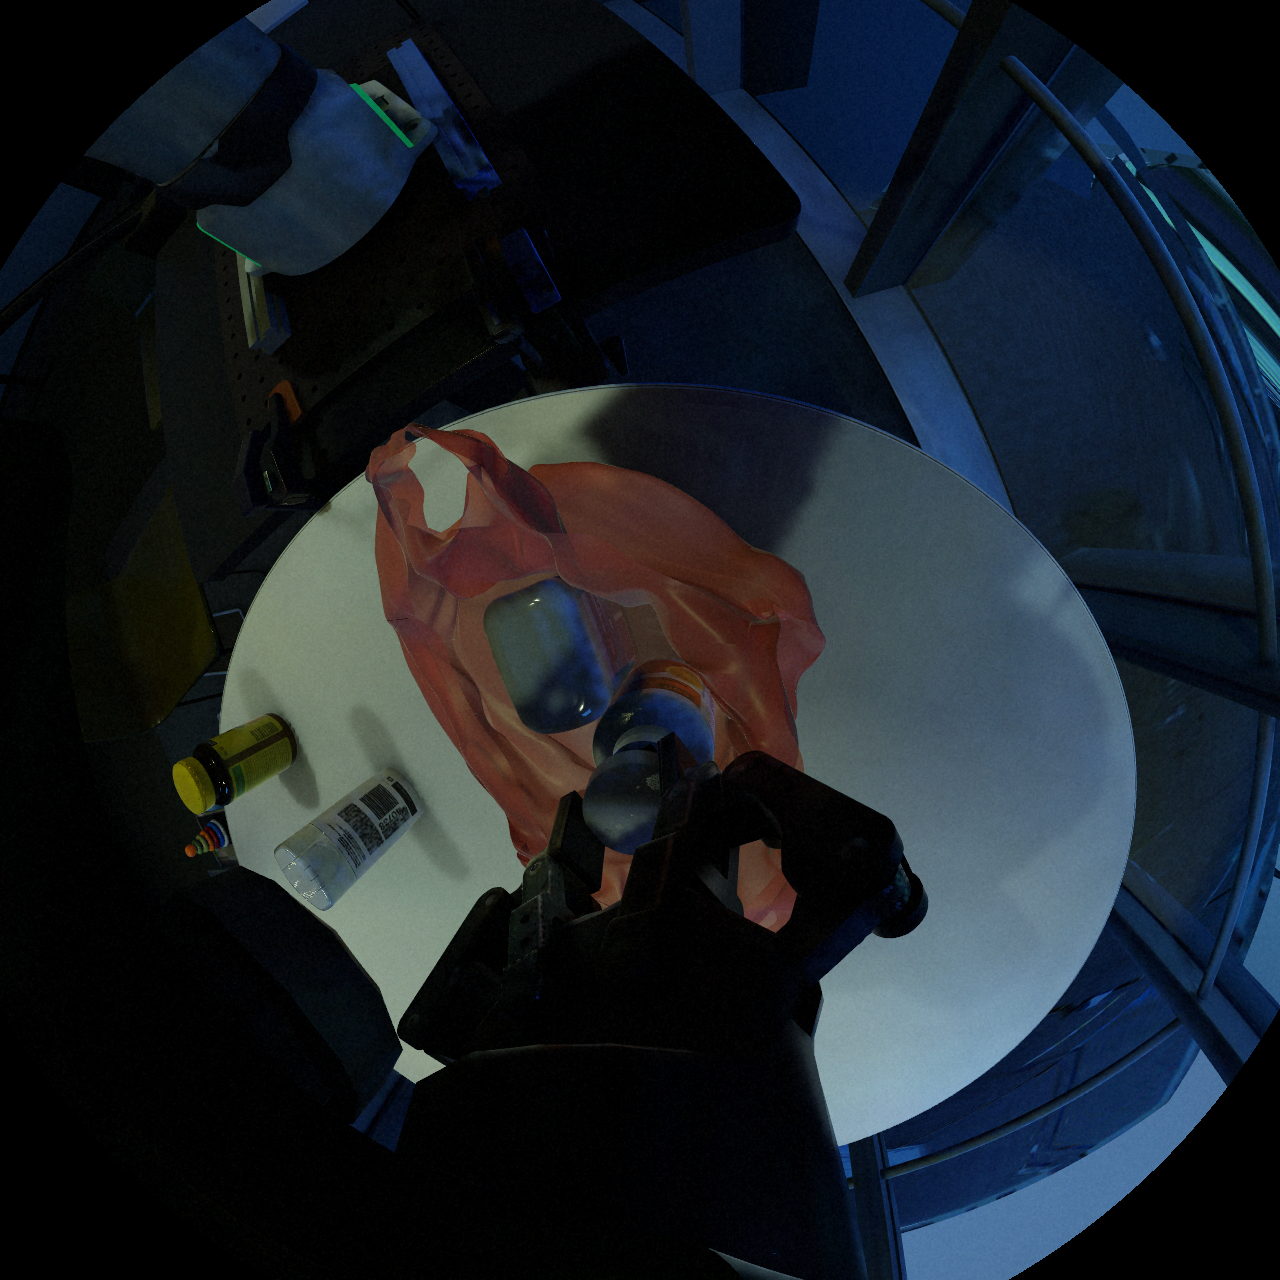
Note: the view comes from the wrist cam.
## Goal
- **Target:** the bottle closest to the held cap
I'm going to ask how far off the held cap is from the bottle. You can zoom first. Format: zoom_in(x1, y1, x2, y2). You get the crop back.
zoom_in(570, 700, 730, 860)
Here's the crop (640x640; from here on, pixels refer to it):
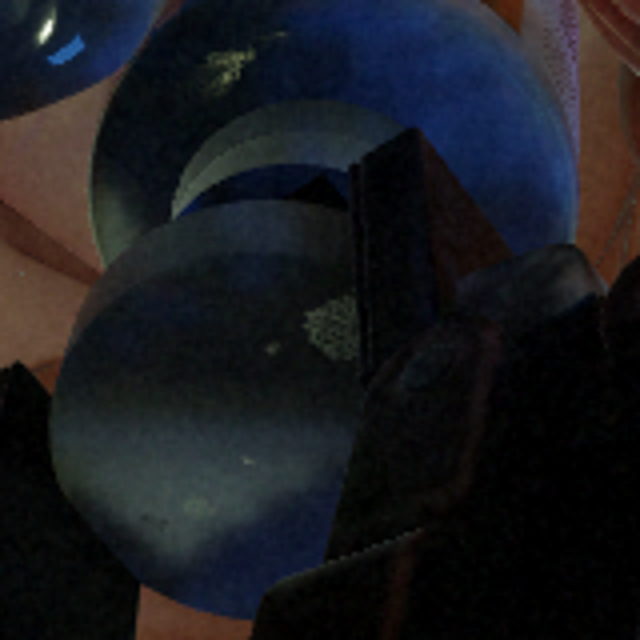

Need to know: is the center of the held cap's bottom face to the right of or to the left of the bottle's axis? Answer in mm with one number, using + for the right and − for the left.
0

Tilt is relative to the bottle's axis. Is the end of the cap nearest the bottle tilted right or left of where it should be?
left

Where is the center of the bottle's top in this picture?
(301, 302)

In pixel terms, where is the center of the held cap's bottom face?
(274, 388)

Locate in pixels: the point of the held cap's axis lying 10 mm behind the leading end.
(268, 443)

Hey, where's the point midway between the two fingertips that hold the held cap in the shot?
(243, 335)

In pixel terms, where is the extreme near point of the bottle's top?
(341, 168)

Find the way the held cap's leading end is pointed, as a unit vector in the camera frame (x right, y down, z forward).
[0.05, -0.21, 0.98]

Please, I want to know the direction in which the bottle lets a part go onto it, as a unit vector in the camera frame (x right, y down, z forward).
[0.14, -0.20, 0.97]

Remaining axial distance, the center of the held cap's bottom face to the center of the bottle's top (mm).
18 mm

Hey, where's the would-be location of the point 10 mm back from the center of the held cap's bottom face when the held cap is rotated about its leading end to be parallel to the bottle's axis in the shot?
(257, 442)

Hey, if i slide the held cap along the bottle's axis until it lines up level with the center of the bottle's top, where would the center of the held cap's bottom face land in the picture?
(300, 301)
